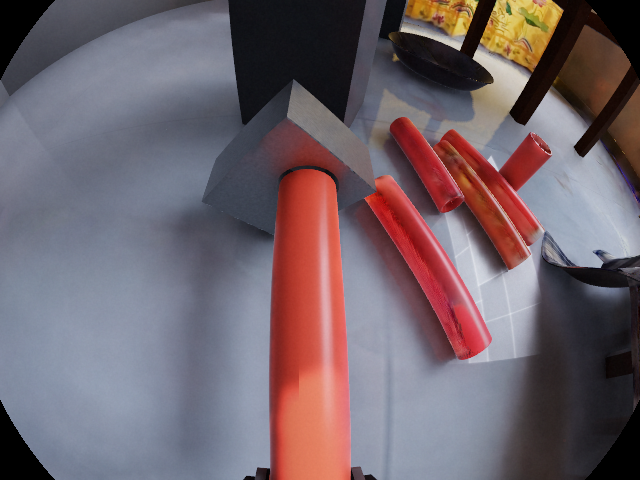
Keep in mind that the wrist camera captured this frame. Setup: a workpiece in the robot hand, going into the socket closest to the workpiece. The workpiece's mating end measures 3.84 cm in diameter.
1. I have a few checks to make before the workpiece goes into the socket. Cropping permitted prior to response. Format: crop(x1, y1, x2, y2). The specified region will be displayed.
crop(170, 80, 500, 410)
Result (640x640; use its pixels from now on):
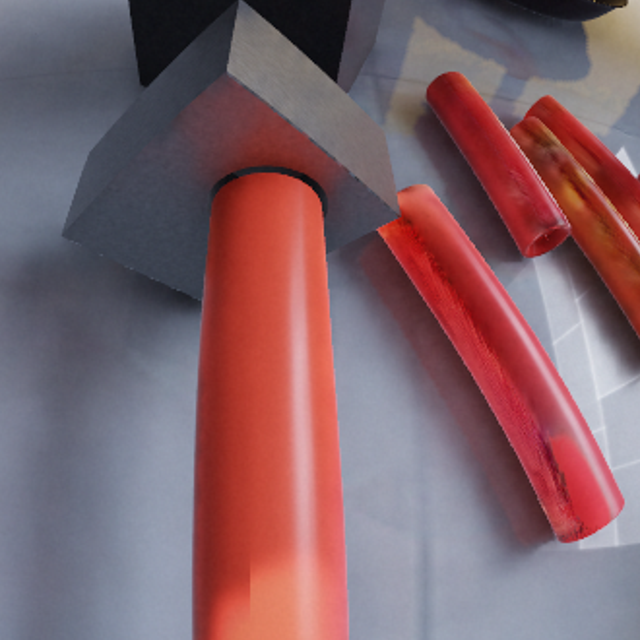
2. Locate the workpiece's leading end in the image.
(266, 210)
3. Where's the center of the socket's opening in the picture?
(267, 208)
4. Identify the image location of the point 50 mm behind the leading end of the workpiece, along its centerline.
(264, 340)
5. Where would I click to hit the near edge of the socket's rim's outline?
(268, 164)
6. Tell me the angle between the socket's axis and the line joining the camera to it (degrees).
50°
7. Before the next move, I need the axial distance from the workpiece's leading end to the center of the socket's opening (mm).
3.3 mm
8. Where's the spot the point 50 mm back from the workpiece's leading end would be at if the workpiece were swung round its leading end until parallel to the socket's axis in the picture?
(263, 342)
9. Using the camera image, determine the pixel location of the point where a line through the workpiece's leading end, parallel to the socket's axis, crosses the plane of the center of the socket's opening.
(266, 202)
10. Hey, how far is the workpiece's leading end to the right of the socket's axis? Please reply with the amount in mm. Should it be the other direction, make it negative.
-0.2
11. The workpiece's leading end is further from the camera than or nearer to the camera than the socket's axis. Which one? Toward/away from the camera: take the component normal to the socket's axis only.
nearer
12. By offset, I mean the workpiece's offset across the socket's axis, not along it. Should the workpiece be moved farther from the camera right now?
Yes
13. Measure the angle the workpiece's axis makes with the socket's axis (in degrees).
1°
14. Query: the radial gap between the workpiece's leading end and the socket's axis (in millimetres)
2.8 mm
